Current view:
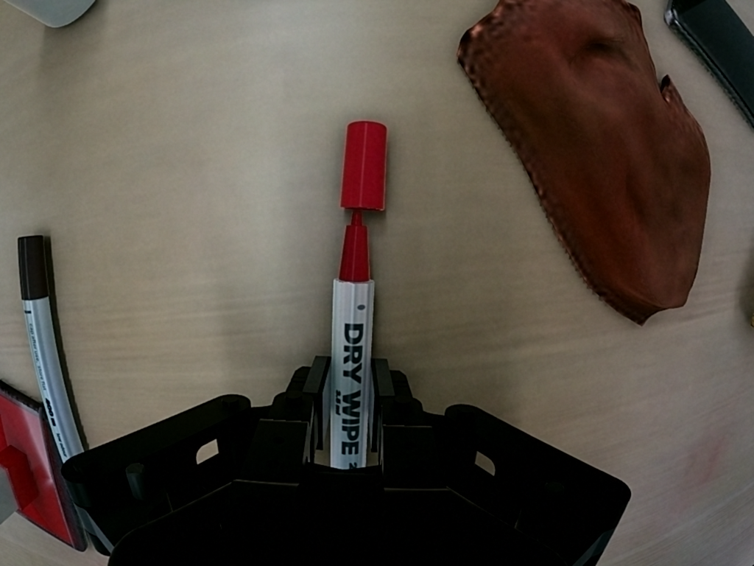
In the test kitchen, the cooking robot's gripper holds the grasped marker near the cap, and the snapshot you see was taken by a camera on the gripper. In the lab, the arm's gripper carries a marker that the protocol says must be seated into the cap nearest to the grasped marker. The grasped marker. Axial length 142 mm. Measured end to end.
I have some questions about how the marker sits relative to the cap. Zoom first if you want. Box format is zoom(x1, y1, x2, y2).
zoom(300, 170, 420, 290)
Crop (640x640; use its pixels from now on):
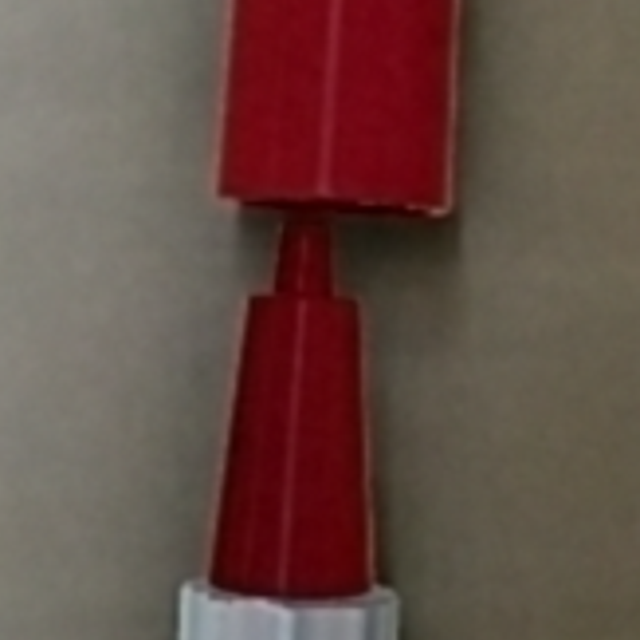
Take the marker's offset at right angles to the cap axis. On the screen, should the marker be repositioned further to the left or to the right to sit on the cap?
It should be repositioned further to the right.
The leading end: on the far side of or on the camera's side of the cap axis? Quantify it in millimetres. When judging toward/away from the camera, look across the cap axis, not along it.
Can't tell exactly from this view: somewhere between 15.0 mm to the camera's side and 9.0 mm to the far side. A closer look or another angle would help.
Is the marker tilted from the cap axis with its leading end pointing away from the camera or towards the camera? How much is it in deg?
0°
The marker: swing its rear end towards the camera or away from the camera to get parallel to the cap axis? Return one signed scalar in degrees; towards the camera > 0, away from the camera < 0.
0
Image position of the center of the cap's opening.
(332, 206)
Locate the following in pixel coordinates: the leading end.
(306, 223)
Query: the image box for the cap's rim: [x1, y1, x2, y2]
[231, 199, 432, 213]
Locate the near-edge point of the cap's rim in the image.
(333, 201)
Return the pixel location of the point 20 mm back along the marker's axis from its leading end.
(293, 509)
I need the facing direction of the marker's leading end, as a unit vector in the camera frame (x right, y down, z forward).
[0.05, -0.99, -0.14]
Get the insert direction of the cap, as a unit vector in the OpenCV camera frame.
[0.06, -0.99, -0.14]
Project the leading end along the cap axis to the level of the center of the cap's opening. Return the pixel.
(307, 203)
